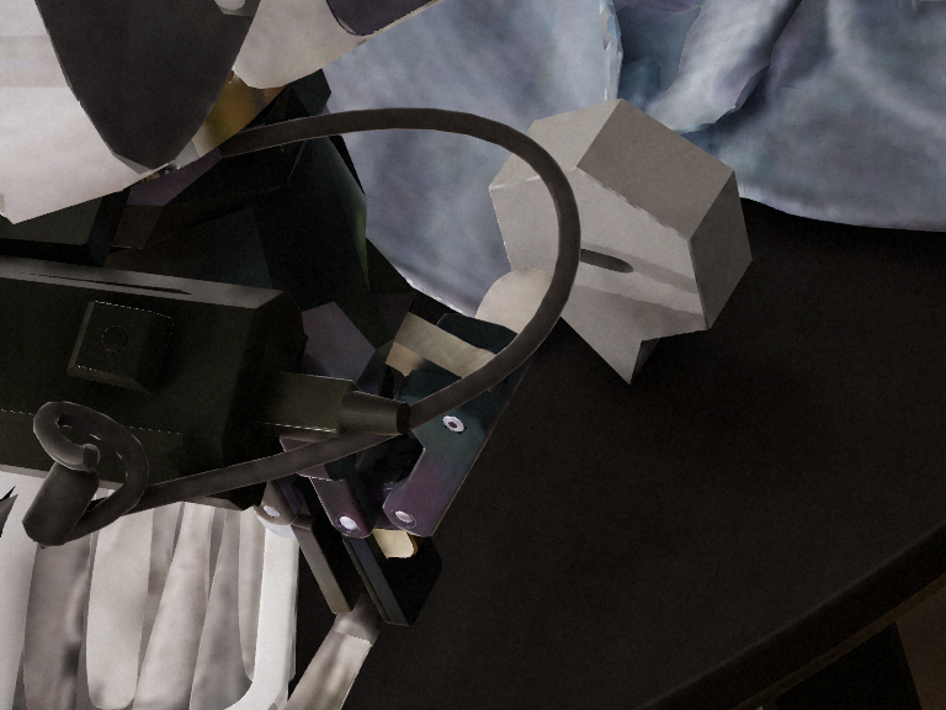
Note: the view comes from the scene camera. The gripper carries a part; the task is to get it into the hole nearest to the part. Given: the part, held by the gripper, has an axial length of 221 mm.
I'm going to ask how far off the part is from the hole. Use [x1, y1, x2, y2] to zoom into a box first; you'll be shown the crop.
[460, 170, 690, 400]
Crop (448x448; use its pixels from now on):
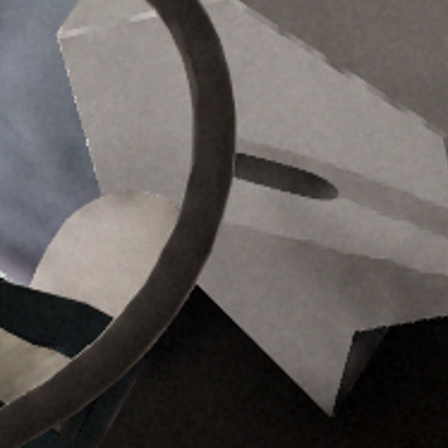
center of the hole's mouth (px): (269, 174)
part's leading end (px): (151, 195)
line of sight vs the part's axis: 61°
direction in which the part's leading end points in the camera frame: [0.40, -0.79, 0.45]
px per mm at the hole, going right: 7.2
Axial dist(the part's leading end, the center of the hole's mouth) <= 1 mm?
no
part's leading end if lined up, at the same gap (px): (228, 237)
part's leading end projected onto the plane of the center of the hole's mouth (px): (192, 132)
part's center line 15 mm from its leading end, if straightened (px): (100, 272)
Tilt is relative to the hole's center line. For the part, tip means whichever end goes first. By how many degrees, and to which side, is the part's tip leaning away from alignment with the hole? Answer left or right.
6 degrees, left
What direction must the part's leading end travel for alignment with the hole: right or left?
right
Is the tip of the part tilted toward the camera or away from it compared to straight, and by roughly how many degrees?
Toward the camera, 4°
